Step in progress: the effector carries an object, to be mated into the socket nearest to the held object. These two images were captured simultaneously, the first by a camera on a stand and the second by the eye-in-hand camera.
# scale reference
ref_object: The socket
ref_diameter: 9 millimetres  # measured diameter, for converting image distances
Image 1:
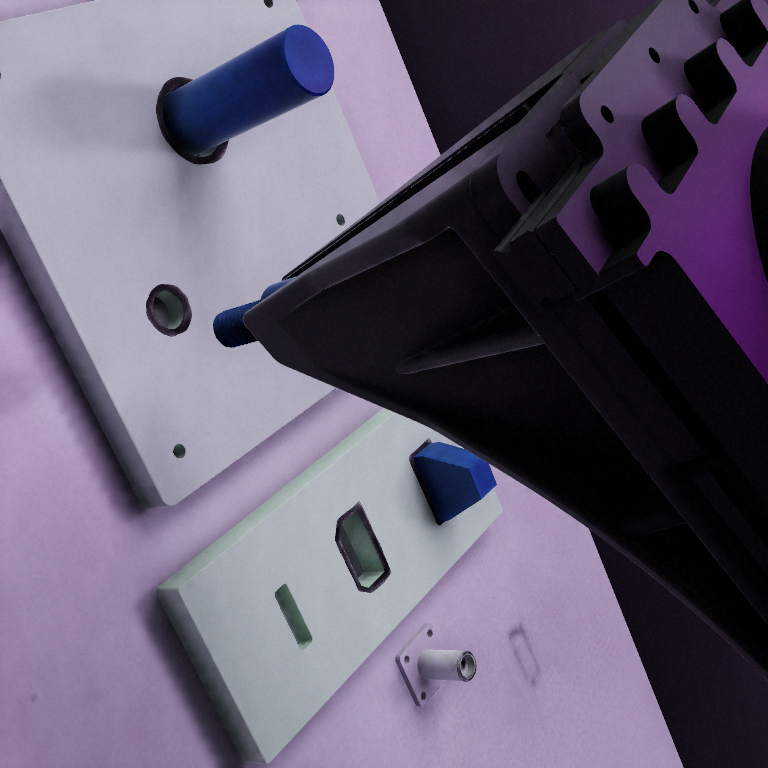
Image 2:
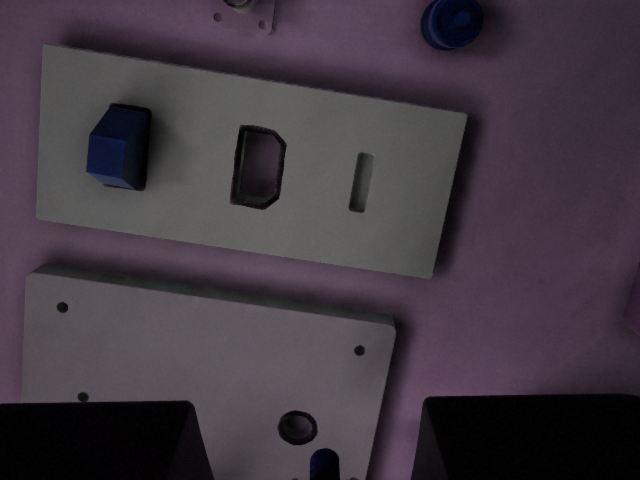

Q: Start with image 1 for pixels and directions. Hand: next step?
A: Shift the object 7.9 mm toward the top of the picture and 6.0 mm to the far side. Then slide it straight in.
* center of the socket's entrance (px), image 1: (169, 309)
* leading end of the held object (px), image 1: (227, 329)
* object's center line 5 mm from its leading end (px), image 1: (243, 325)
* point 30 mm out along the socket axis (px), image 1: (253, 282)
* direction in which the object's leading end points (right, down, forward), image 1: [-0.74, 0.15, 0.65]
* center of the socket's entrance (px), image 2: (297, 428)
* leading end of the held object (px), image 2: (324, 459)
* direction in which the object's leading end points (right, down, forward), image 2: [0.01, -0.27, 0.96]
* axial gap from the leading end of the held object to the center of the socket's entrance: 24.5 mm
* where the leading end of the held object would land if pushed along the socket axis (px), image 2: (323, 412)
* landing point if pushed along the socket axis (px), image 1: (160, 348)
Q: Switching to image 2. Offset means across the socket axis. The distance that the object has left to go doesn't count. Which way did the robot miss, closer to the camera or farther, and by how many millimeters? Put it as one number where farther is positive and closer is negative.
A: -5.7 mm
